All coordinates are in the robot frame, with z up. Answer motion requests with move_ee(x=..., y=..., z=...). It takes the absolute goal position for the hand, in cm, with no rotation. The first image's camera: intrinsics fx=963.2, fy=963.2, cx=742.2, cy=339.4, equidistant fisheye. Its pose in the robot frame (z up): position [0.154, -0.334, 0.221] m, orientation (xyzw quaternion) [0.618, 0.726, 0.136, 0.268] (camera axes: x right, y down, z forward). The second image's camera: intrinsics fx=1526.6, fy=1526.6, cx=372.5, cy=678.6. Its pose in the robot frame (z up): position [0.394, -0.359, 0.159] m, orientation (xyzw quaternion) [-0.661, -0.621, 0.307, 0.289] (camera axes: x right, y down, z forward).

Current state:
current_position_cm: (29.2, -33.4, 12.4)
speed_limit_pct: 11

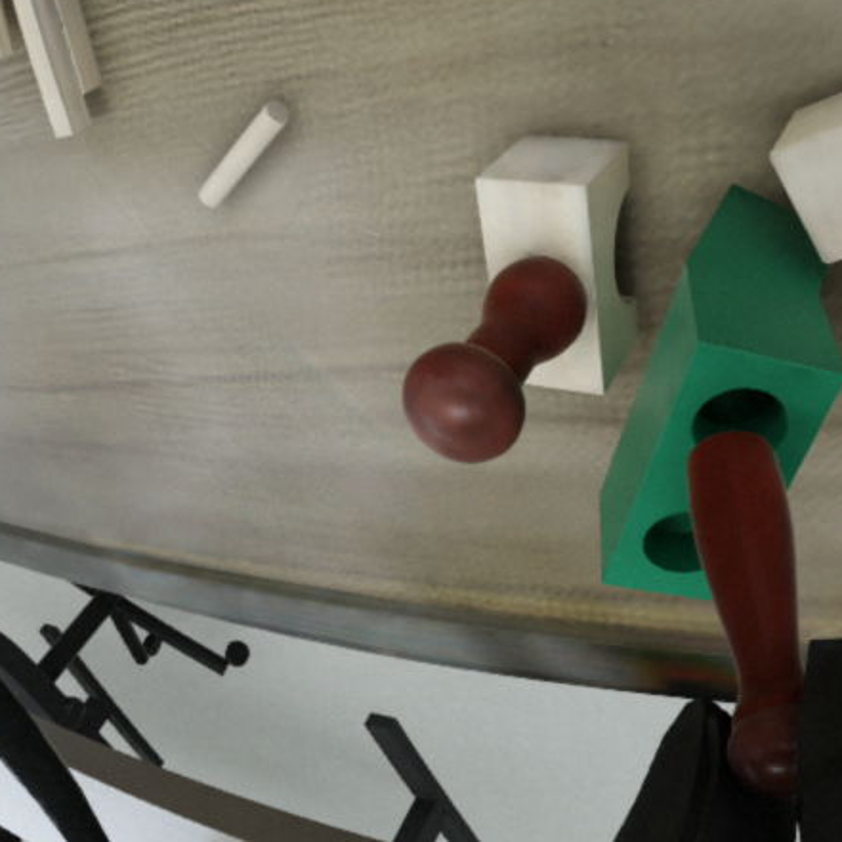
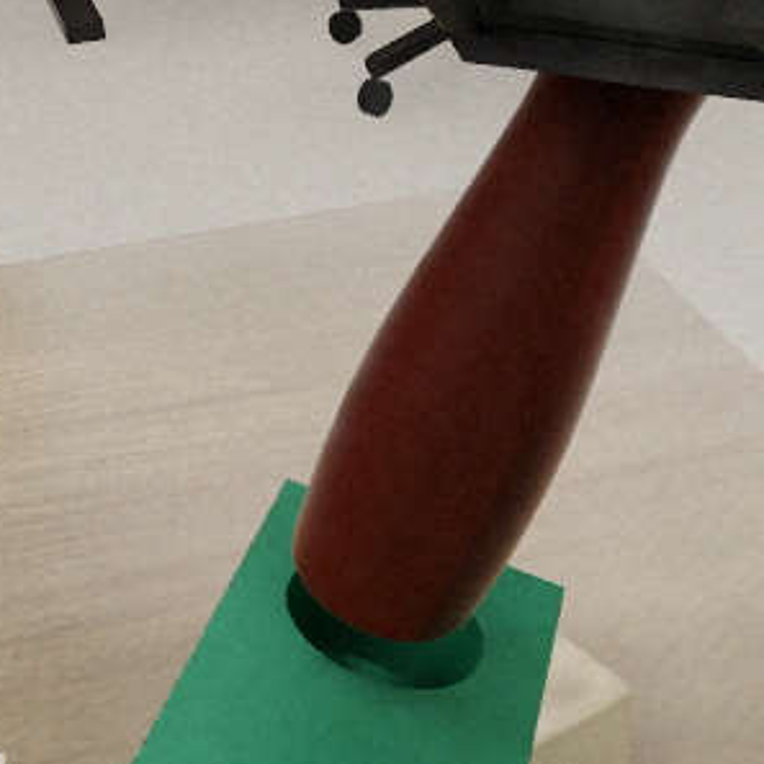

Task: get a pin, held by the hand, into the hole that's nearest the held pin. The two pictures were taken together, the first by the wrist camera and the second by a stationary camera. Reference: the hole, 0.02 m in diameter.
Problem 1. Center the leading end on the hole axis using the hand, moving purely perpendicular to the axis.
move_ee(x=28.9, y=-33.1, z=12.3)
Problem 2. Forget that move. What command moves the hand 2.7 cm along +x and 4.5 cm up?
move_ee(x=31.9, y=-33.4, z=16.9)
